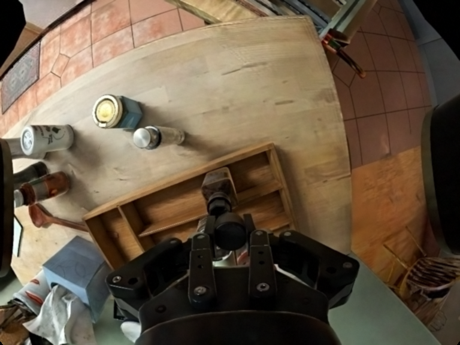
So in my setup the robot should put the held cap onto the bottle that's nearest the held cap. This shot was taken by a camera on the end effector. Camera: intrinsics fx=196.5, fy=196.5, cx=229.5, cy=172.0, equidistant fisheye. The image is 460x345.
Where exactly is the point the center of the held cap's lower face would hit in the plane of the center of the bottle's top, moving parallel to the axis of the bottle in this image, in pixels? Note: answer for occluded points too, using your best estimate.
[229, 218]
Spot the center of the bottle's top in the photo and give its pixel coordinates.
[219, 215]
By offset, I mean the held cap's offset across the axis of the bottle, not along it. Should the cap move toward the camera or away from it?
toward
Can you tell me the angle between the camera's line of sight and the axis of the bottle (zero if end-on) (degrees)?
23
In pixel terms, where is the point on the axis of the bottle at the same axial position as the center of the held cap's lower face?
[219, 222]
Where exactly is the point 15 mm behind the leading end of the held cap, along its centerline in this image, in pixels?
[230, 234]
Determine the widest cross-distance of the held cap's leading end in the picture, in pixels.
30
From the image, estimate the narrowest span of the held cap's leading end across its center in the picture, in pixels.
26
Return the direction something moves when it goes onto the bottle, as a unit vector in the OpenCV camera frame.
[-0.04, -0.19, 0.98]
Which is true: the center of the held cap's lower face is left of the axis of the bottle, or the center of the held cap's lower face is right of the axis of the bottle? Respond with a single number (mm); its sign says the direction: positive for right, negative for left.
9.1
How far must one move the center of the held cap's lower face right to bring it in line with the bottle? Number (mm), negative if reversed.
-9.1
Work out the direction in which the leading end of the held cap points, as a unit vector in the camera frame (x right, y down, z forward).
[-0.03, -0.18, 0.98]
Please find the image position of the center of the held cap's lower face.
[229, 225]
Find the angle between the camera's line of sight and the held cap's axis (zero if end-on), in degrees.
26
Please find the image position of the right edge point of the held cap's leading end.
[244, 225]
